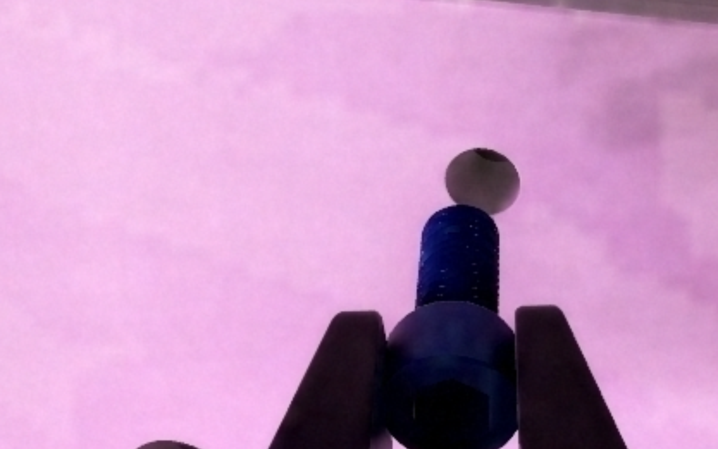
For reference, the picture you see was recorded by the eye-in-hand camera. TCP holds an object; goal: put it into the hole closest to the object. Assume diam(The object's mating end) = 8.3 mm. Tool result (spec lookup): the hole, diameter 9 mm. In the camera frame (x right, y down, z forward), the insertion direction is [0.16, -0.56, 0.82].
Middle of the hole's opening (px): (482, 182)
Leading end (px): (460, 234)
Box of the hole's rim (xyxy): [445, 149, 519, 214]
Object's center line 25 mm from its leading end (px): (449, 385)
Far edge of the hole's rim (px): (472, 213)
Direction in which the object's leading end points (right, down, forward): [0.03, -0.58, 0.81]
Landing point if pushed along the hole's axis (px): (483, 161)
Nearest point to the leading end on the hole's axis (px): (459, 257)
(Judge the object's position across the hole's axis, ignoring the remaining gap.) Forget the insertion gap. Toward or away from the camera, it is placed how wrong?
Too much toward the camera
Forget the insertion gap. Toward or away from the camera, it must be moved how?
Away from the camera
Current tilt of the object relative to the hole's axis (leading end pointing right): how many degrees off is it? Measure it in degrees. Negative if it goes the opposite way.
-7
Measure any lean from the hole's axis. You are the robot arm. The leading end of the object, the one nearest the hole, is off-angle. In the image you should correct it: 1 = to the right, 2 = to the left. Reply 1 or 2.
1
